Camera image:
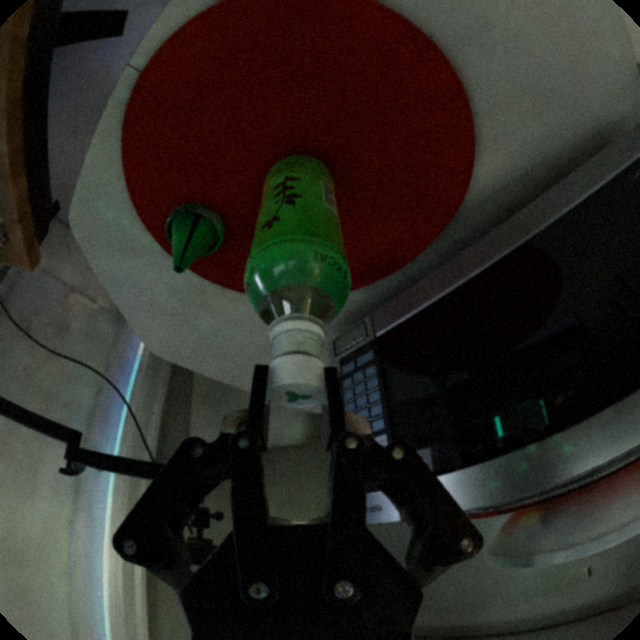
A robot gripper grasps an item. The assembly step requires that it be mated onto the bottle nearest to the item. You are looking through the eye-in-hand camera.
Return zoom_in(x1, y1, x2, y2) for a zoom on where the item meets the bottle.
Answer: zoom_in(230, 320, 340, 430)
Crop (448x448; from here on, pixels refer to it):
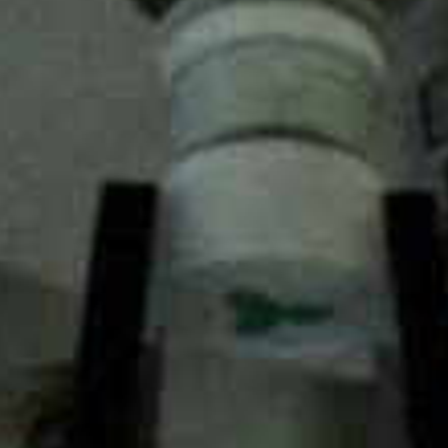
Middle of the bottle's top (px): (274, 174)
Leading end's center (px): (273, 199)
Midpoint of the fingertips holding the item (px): (273, 237)
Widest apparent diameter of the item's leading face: 235 px
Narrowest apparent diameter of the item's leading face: 119 px
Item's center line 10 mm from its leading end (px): (272, 268)
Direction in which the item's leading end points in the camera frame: [-0.04, -0.77, 0.64]
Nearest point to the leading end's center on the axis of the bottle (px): (275, 187)
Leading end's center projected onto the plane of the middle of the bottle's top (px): (273, 186)
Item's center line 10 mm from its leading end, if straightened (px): (274, 269)
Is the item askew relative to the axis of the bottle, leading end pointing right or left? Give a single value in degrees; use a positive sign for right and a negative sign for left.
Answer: 1
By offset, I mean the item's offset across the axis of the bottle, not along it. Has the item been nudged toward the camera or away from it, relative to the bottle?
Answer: Away from it
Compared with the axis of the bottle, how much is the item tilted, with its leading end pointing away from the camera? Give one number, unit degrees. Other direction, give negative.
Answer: 2
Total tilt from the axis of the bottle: 2°
